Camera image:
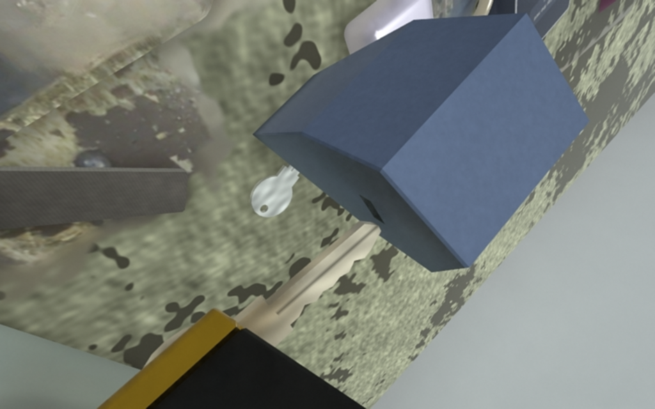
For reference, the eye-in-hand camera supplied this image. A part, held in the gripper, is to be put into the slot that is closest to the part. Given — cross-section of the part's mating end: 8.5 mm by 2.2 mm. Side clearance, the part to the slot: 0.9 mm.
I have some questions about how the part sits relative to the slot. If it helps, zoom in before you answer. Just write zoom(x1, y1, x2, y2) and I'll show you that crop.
zoom(290, 180, 490, 380)
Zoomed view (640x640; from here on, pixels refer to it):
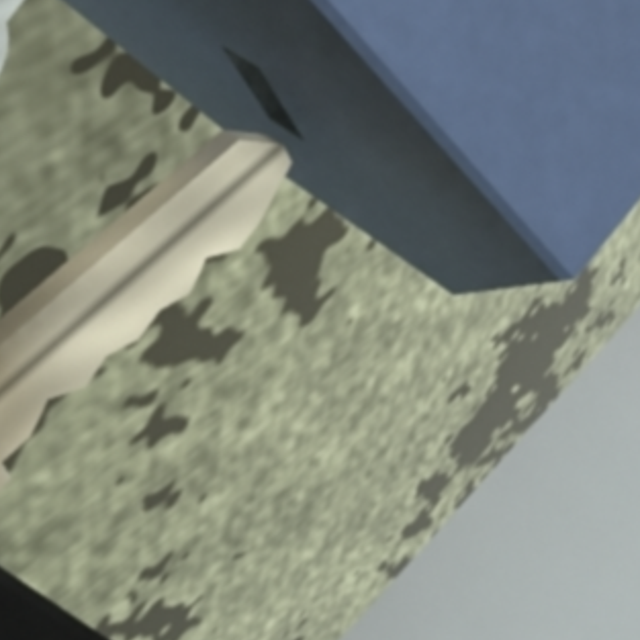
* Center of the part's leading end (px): [276, 144]
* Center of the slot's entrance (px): [264, 95]
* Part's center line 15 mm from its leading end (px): [132, 272]
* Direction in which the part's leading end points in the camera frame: [0.76, -0.62, 0.22]
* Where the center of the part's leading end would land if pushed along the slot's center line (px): [306, 111]

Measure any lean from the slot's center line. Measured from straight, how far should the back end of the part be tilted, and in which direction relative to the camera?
7°, away from the camera

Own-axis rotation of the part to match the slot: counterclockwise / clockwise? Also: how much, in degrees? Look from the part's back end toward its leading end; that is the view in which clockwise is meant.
Clockwise, 11°

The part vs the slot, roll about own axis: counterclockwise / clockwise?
Counterclockwise

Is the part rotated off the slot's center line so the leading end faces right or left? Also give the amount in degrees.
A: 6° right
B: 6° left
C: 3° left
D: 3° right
A

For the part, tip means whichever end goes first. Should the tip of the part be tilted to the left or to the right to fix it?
The tip should be tilted to the left.

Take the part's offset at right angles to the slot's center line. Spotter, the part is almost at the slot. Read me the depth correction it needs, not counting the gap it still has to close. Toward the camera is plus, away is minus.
-5.5 mm
